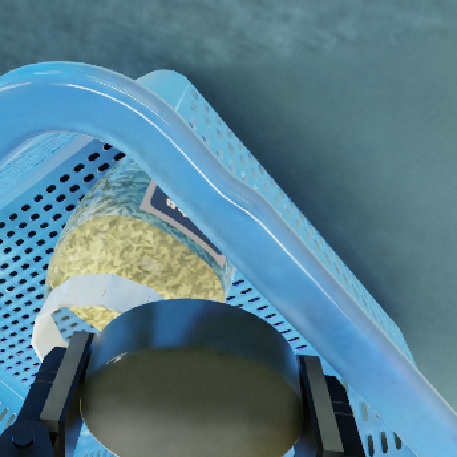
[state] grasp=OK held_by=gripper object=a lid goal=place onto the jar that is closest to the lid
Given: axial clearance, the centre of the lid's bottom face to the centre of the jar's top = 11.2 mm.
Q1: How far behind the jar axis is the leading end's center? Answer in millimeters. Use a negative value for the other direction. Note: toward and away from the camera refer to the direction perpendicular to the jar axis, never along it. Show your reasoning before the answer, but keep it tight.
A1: Leading end at [193, 368], jar at [104, 358]
Gap along the axis ≈ 11.2 mm
Pushed straight on, it lands at [200, 339]
Its miss has a component of 48.5 px toward the viewer
Scale that way ≈ 1.78 px/mm
Offset = 48.5 / 1.78 = 27.2 mm
Answer: -27.2
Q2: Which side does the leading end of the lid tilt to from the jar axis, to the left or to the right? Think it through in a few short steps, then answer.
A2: Leading end at [193, 368]
10 mm back along its center line: [191, 397]
If it were straight, that would be at [187, 396]
The difference has a component of 4.4 px to the right
At about 3.38 px/mm, that's 4.4 / 3.38 = 1.3 mm
Its tail end leans asin(1.3 / 10) = 7° that way, so its leading end points to the left
Answer: Left
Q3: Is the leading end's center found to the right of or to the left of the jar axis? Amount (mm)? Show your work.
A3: Leading end at [193, 368], jar at [104, 358]
Gap along the axis ≈ 11.2 mm
Pushed straight on, it lands at [200, 339]
Its miss has a component of 85.0 px to the right
Scale that way ≈ 2.88 px/mm
Offset = 85.0 / 2.88 = 29.5 mm
Answer: 29.5 mm right
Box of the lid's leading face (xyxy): [92, 296, 297, 427]
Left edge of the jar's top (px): [30, 333]
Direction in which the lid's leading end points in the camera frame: [0.08, -0.54, 0.84]
